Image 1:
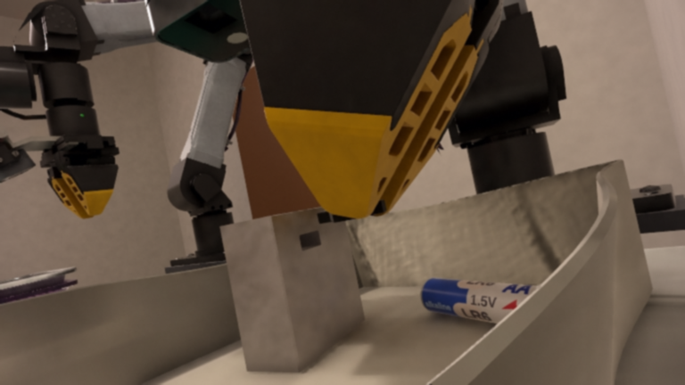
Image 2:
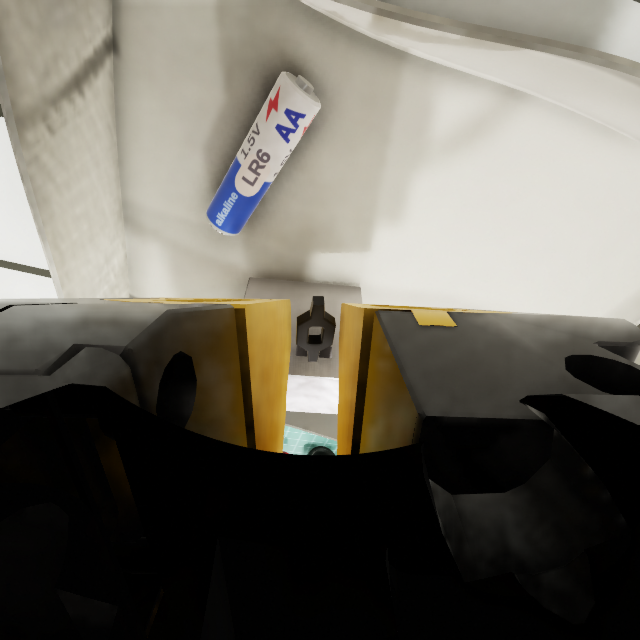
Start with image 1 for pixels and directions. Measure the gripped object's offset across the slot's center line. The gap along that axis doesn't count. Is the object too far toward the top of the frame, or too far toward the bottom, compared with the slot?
Too far toward the top
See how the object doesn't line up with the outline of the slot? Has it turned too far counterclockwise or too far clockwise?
counterclockwise
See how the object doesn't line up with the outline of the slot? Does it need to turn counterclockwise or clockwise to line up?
clockwise
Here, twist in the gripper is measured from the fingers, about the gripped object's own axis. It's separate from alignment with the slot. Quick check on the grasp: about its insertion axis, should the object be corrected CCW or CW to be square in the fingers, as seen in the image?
CW
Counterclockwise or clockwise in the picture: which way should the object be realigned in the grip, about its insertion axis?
clockwise
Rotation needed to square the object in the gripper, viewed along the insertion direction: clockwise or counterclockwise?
Clockwise
